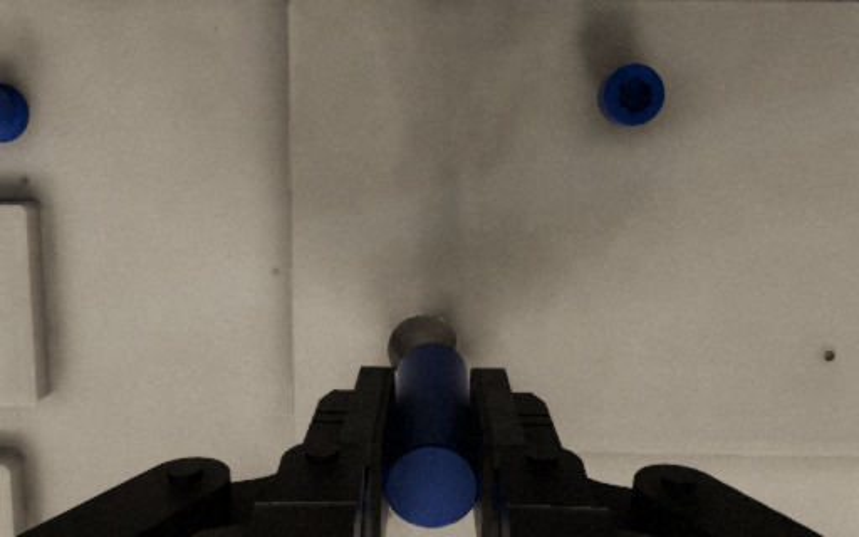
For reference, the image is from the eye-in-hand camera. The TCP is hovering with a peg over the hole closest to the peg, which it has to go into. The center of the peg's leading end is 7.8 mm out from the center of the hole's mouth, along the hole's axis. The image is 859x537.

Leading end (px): (432, 375)
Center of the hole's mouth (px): (423, 349)
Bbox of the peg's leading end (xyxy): [397, 341, 467, 407]
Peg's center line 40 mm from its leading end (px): (431, 461)
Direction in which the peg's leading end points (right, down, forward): [0.01, -0.26, 0.97]
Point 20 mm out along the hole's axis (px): (422, 372)
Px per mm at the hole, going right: 4.2
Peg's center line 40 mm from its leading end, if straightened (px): (431, 437)
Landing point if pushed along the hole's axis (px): (432, 366)
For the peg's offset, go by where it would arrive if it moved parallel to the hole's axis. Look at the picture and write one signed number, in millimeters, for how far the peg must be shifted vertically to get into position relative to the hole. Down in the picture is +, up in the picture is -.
-4 mm
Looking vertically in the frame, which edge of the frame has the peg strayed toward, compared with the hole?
The bottom edge
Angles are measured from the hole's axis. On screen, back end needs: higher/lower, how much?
Higher, 6.7°
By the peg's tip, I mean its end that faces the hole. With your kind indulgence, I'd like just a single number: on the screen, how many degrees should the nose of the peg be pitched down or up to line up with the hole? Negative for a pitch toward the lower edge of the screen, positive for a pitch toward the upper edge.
-6.7°
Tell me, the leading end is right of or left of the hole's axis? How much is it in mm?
Right, 2 mm
